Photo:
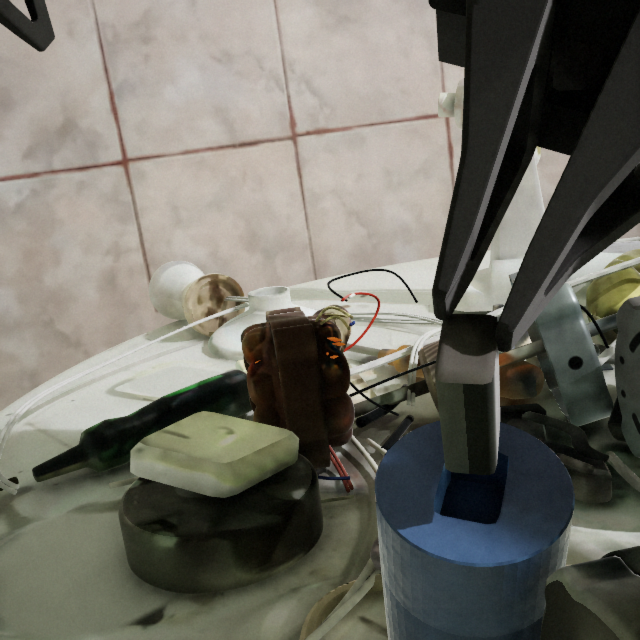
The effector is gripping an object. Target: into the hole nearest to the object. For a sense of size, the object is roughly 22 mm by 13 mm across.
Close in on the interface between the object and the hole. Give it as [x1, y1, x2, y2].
[240, 240, 620, 620]
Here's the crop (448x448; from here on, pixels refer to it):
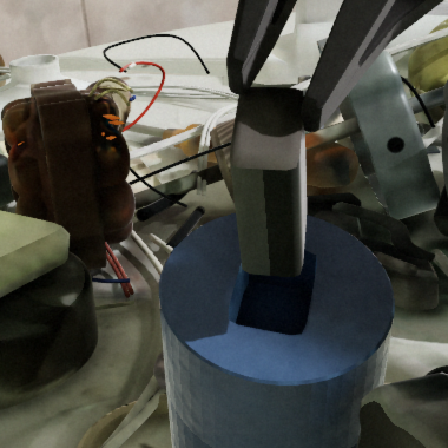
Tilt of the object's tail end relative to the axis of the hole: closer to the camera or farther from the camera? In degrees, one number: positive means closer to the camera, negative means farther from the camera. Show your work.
If it were straight, the object would be seen about 46° from end-on
It's seen about 37° from end-on
Its tail end leans 46 - 37 = 9° closer to the camera, so its leading end points farther from the camera
Final answer: 9
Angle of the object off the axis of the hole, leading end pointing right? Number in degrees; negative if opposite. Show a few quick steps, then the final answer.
Leading end at [275, 237]
30 mm back along its center line: [268, 145]
If it were straight, that would be at [278, 128]
The difference has a component of 9.0 px left
At about 5.13 px/mm, that's 9.0 / 5.13 = 1.8 mm
Its tail end leans asin(1.8 / 30) = 3° that way, so its leading end points right
Final answer: 3
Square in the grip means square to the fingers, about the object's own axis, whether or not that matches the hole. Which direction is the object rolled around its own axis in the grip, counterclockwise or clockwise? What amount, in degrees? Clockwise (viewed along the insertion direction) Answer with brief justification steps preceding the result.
Across its leading end, its midline runs from [245, 235] to [305, 239]
Square in the fingers, that would run from [247, 228] to [303, 246]
So it's rolled about 16° counterclockwise
Final answer: counterclockwise, 16°
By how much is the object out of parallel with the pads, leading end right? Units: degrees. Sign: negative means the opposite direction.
11
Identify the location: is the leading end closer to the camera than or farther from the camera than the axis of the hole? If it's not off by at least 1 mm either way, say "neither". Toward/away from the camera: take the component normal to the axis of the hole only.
neither
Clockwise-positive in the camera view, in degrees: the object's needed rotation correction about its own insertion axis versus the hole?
5°
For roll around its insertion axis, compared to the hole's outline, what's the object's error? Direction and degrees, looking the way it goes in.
Counterclockwise 5°
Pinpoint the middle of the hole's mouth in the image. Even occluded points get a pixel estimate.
[273, 286]
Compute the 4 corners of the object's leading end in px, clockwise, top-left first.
[250, 196], [308, 200], [302, 282], [240, 276]
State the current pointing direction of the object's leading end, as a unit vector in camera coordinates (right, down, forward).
[0.18, 0.72, 0.67]
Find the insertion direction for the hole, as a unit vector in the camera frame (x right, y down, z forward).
[0.10, 0.82, 0.56]
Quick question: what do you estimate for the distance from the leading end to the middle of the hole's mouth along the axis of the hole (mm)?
15.9 mm
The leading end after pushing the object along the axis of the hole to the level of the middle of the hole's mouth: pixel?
[273, 287]
